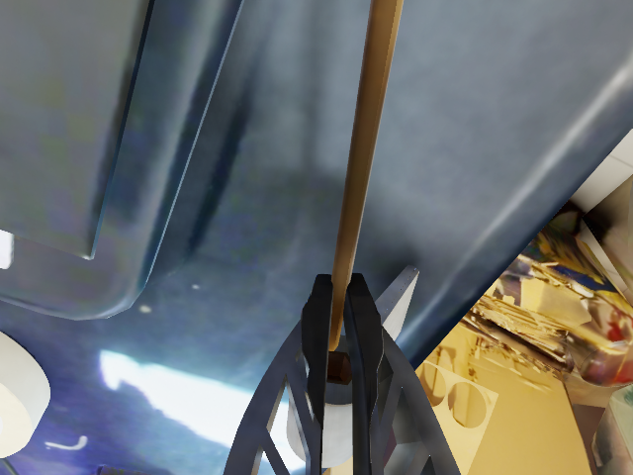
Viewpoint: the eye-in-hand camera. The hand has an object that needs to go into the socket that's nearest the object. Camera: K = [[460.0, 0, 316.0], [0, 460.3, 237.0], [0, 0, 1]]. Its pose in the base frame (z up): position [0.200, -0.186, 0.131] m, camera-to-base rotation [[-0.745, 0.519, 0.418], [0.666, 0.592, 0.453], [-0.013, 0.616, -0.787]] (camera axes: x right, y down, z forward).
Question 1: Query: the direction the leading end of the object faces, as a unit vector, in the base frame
[0.71, 0.69, -0.13]
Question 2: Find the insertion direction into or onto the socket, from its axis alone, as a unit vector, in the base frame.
[0.73, 0.68, 0.00]
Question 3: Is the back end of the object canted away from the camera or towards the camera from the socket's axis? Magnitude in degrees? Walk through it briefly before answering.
If it were straight, the object would be seen about 39° from end-on
It's seen about 32° from end-on
Its back end leans 39 - 32 = 7° towards the camera, so its leading end points away from the camera
Answer: Towards, 7 deg
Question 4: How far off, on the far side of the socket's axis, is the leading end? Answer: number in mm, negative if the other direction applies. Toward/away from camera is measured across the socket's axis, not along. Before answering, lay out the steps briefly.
Leading end at (330, 344), socket at (335, 366)
Gap along the axis ≈ 2.8 mm
Pushed straight in, it lands at (329, 350)
Its miss has a component of 14.7 px away from the camera
Scale that way ≈ 2.75 px/mm
Offset = 14.7 / 2.75 = 5.3 mm
Answer: 5.3
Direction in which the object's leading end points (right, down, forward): [-0.07, 0.69, 0.72]
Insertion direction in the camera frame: [-0.09, 0.78, 0.61]
